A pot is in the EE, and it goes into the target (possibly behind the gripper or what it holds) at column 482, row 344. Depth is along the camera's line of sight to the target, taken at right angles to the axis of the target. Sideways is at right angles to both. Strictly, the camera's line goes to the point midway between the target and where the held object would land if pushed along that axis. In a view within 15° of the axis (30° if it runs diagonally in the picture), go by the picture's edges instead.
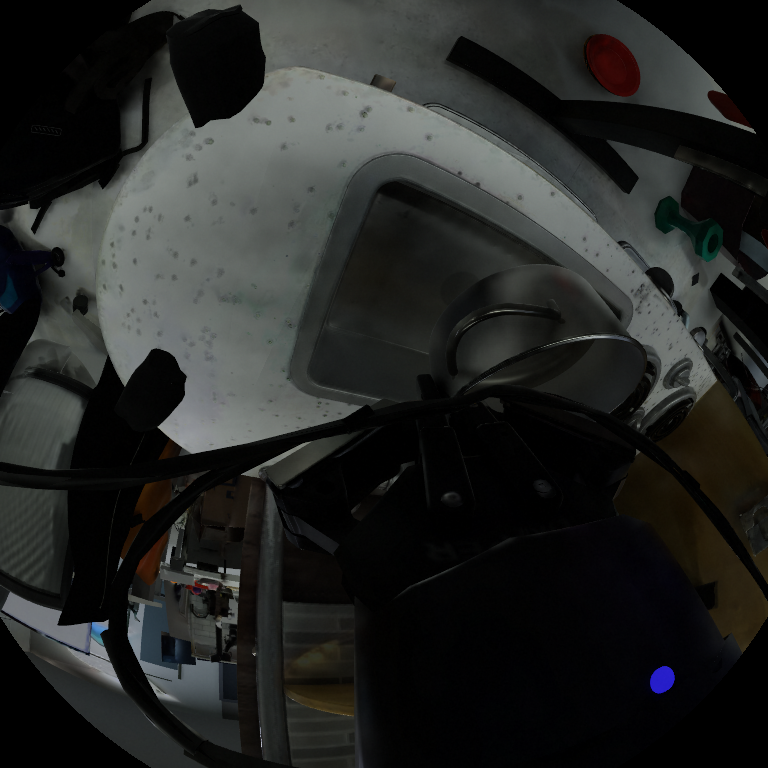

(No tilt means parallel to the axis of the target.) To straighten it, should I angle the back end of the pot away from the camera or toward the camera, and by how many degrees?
Toward the camera, 8.8 degrees

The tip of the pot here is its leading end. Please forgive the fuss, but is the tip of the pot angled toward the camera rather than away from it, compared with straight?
Yes

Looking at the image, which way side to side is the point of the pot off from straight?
Right

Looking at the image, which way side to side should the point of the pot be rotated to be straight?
Left

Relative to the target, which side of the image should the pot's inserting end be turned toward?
Left

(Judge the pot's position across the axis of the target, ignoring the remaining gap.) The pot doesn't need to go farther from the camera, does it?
Yes, it does.

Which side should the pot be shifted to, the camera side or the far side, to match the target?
The far side, 14.4 mm.

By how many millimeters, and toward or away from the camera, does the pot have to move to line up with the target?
14.4 mm away from the camera.

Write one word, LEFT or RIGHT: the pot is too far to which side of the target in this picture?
RIGHT
